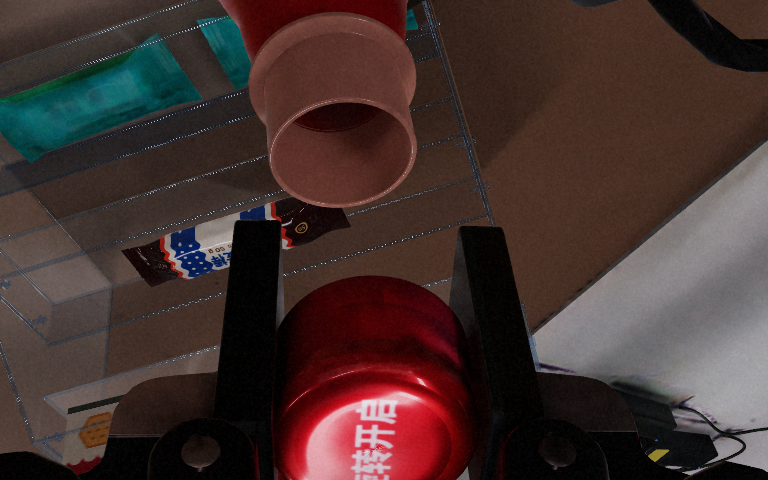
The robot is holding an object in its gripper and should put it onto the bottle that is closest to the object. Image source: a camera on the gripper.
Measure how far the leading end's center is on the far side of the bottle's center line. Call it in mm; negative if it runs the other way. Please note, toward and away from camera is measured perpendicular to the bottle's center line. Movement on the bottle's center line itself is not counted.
11.0
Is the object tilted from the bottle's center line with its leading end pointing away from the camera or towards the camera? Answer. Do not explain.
away
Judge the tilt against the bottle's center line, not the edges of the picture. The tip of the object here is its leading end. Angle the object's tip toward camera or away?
toward
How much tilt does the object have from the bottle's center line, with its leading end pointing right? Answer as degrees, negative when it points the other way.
5
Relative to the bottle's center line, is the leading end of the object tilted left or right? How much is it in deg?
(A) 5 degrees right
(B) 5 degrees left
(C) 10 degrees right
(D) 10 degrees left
A
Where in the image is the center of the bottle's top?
[343, 157]
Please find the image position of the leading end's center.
[370, 351]
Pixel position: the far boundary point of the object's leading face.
[379, 420]
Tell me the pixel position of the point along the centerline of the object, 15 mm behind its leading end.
[372, 426]
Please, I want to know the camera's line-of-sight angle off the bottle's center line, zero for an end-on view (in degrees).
43 degrees
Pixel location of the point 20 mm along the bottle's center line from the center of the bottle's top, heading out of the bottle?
[359, 252]
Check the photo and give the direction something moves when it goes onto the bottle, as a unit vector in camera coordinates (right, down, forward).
[-0.14, -0.74, 0.65]
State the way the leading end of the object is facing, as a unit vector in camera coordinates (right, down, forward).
[-0.03, -0.55, 0.83]
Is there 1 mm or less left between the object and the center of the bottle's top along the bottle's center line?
no
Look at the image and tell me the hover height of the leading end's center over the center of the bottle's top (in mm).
29.7 mm
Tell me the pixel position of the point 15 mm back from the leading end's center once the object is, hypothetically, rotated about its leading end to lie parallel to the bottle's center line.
[385, 443]
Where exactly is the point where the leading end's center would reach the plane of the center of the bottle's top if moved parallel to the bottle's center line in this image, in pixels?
[347, 205]
